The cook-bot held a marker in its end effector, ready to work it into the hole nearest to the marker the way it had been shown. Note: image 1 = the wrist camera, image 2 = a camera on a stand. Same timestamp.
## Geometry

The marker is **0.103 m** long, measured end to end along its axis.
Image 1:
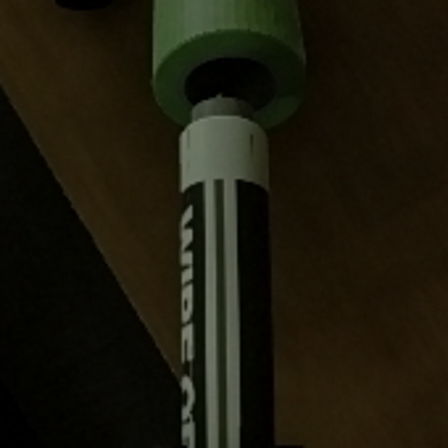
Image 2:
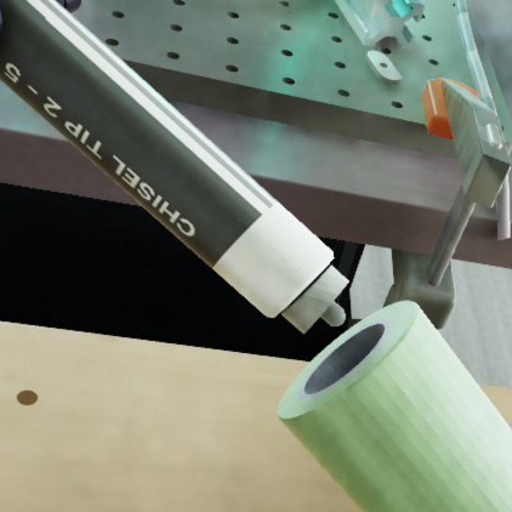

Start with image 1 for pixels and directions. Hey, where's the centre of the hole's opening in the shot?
(230, 87)
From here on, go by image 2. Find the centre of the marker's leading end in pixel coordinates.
(343, 323)
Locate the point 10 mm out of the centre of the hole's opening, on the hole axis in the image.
(311, 318)
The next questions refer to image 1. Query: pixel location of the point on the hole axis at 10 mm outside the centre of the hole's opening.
(232, 121)
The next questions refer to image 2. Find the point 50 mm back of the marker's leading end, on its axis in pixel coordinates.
(135, 133)
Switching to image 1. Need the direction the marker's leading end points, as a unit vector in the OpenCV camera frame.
[0.00, -0.99, 0.15]
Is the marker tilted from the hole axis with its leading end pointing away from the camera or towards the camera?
Towards
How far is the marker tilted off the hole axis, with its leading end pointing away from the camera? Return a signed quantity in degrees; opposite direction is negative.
-13
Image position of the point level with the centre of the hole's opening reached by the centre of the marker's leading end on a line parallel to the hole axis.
(221, 76)
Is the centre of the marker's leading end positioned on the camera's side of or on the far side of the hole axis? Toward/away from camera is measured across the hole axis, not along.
Camera's side
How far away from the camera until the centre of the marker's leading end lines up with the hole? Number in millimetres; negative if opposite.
3.7
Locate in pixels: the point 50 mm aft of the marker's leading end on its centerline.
(226, 323)
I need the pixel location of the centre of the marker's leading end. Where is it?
(222, 95)
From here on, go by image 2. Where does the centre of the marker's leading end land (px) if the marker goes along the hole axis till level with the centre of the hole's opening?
(361, 345)
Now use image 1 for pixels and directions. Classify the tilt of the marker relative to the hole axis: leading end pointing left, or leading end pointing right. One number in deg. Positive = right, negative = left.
2
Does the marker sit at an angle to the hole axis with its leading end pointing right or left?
Right
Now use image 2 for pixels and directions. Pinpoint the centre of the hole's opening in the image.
(344, 358)
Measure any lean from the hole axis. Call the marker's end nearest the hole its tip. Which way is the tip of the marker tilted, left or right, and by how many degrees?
Right, 9 degrees
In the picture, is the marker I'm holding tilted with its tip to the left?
No
